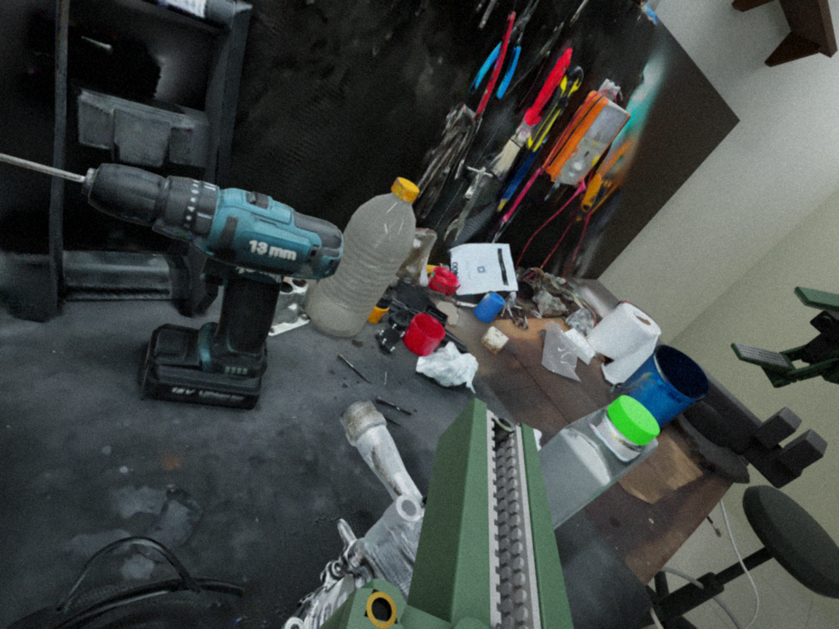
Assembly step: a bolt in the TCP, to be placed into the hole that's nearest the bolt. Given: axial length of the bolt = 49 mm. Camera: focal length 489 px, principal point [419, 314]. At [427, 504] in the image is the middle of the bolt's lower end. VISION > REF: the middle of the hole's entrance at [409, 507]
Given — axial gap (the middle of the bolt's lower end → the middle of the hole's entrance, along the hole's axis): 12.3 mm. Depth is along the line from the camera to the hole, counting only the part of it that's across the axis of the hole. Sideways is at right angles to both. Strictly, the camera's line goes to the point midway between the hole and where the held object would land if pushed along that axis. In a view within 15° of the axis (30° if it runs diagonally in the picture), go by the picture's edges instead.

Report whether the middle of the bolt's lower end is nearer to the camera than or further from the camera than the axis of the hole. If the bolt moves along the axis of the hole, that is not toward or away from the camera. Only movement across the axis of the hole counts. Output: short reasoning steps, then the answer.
Leading end at [427, 504], hole at [409, 507]
Gap along the axis ≈ 12.3 mm
Pushed straight in, it lands at [411, 520]
Its miss has a component of 6.9 px nearer to the camera
Scale that way ≈ 1.99 px/mm
Offset = 6.9 / 1.99 = 3.5 mm
Answer: nearer

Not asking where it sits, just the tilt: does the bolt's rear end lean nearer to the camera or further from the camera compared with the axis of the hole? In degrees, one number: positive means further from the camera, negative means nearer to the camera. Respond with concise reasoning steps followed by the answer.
Leading end at [427, 504]
30 mm back along its center line: [472, 457]
If it were straight, that would be at [471, 458]
The difference has a component of 1.6 px further from the camera
At about 1.85 px/mm, that's 1.6 / 1.85 = 0.9 mm
Its rear end leans asin(0.9 / 30) = 2° that way, so its leading end points nearer to the camera
Answer: +2

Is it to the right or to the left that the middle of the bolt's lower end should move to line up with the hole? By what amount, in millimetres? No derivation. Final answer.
4.1 mm left

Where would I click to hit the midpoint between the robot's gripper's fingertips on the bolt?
[484, 441]

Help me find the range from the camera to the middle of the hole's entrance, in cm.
20.7 cm

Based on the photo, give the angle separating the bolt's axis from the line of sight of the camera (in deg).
46

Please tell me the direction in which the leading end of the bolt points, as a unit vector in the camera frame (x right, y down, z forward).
[-0.50, 0.72, 0.47]

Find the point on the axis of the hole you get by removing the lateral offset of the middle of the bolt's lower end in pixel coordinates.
[424, 490]
